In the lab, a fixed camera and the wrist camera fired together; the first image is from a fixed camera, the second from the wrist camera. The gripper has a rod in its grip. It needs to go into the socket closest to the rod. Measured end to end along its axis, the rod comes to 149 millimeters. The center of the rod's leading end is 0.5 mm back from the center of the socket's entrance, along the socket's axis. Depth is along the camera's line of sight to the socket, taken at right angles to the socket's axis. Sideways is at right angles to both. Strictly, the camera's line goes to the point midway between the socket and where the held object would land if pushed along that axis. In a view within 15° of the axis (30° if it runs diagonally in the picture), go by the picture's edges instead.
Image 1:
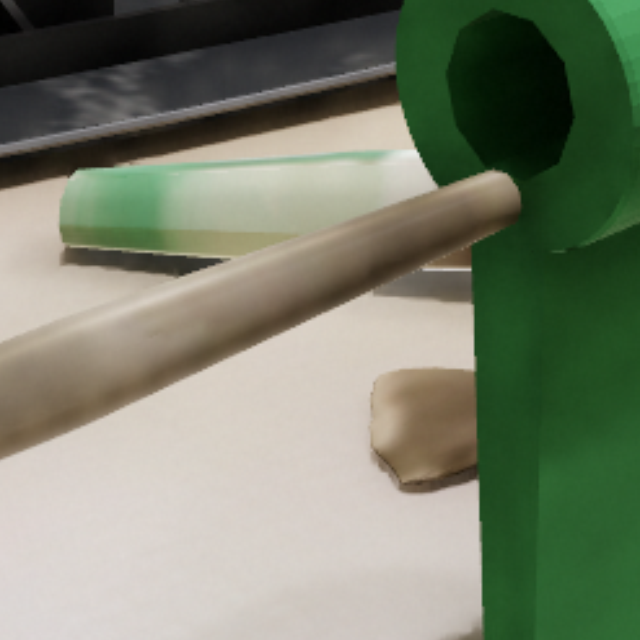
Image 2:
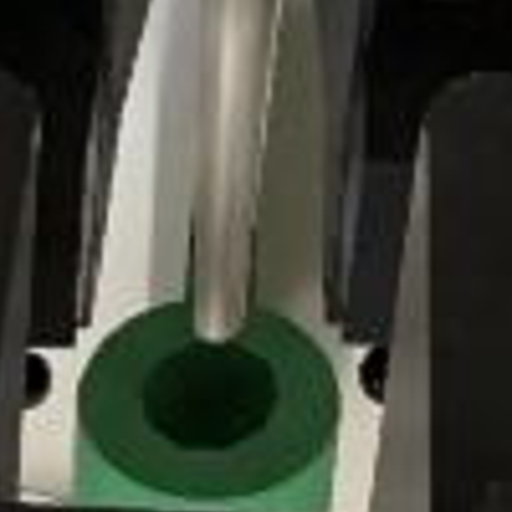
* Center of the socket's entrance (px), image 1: [508, 95]
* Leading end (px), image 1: [499, 198]
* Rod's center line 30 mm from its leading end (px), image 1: [152, 339]
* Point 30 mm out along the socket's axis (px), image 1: [156, 220]
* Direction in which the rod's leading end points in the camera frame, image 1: [0.74, -0.17, 0.65]
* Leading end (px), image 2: [217, 323]
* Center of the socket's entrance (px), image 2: [210, 394]
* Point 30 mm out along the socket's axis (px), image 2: [231, 118]
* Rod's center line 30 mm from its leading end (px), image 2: [236, 49]
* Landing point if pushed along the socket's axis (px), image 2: [217, 327]
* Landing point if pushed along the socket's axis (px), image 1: [504, 196]
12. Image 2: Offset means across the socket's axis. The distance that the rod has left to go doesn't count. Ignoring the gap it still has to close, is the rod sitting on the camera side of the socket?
No
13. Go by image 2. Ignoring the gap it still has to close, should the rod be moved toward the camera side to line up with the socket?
Yes
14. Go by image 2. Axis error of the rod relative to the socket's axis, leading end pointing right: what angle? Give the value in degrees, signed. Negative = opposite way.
0
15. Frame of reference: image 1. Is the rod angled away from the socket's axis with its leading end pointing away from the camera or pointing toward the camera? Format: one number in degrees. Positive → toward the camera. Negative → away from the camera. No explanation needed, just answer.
0
